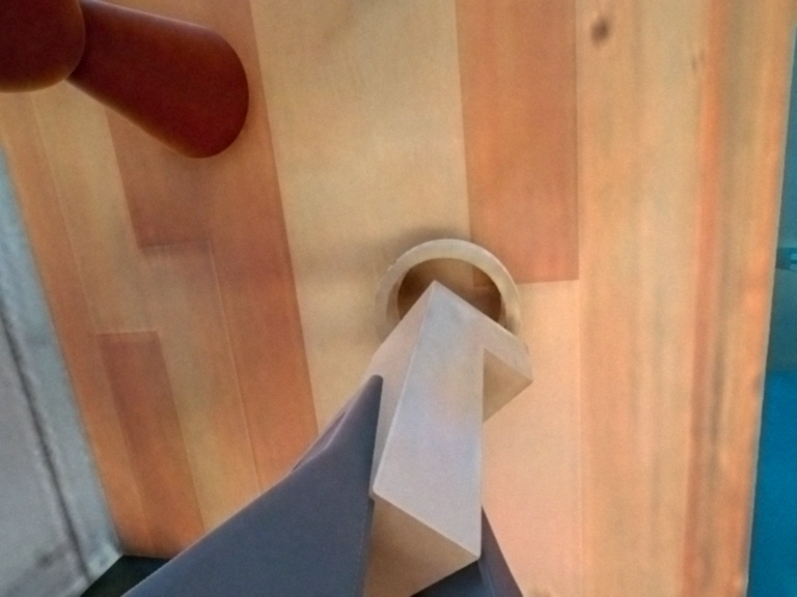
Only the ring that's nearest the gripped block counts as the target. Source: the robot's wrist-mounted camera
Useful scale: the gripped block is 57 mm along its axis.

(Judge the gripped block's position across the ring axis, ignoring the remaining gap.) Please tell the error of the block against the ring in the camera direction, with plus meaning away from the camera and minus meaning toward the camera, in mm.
+7 mm

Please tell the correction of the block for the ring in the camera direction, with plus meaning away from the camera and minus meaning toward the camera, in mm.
-7 mm

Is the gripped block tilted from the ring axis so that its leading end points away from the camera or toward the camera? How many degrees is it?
Toward, 15°

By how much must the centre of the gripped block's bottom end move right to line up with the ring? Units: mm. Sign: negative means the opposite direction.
-3

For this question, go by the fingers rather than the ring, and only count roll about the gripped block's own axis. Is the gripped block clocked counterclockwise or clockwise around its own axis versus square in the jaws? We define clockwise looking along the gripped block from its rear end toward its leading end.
Counterclockwise

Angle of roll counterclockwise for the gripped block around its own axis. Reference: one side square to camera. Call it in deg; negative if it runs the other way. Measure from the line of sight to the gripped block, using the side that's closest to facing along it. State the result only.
-29
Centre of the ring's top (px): [444, 316]
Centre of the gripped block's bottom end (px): [446, 349]
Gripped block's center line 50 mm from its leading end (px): [414, 541]
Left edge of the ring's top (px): [373, 299]
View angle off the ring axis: 15°
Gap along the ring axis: 5 mm
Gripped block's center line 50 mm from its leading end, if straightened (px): [421, 473]
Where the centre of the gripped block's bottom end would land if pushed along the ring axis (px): [447, 342]
